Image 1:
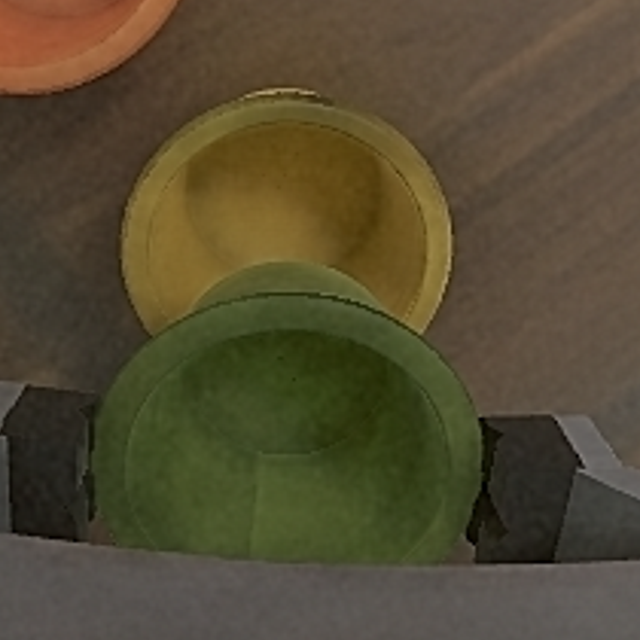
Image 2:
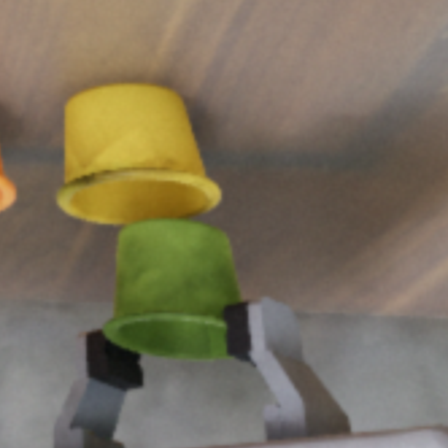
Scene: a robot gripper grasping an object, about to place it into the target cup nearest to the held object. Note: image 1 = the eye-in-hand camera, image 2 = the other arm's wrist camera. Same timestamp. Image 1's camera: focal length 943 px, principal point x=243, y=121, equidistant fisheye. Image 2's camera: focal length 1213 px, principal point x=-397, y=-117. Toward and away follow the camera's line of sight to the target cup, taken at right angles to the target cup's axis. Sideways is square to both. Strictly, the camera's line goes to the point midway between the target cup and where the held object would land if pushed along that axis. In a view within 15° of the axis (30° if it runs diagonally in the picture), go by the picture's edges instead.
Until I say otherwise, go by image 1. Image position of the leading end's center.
x=287, y=365
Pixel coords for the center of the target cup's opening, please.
x=286, y=260
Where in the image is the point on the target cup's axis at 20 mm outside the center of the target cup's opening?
x=289, y=312
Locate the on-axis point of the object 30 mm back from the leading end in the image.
x=287, y=453
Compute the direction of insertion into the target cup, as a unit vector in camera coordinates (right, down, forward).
[0.03, -0.24, 0.97]
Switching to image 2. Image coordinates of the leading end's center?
x=172, y=235
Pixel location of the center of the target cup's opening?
x=137, y=201
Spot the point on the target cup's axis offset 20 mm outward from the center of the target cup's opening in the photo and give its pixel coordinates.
x=145, y=256
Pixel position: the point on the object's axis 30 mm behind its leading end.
x=179, y=318
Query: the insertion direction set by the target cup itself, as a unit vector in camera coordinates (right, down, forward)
[0.09, -0.83, 0.54]
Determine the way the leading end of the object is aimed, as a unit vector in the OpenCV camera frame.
[0.18, -0.81, 0.56]
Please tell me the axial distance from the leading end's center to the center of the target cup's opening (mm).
9.3 mm
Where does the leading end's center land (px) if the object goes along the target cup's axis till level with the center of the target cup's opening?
x=168, y=210
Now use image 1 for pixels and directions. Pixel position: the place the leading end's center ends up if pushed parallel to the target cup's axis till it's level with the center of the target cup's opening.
x=286, y=339
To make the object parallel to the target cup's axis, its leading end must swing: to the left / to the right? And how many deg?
Left, 1°
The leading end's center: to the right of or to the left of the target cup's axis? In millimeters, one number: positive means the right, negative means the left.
-0.6
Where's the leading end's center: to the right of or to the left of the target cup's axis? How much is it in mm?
Left, 0.6 mm
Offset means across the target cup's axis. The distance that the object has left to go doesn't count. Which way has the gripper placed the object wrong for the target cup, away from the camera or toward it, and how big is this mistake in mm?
Away from the camera, 14.7 mm.
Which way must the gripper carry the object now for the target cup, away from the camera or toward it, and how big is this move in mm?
Toward the camera, 14.7 mm.
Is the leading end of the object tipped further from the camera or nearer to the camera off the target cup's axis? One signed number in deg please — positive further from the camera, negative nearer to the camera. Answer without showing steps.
5
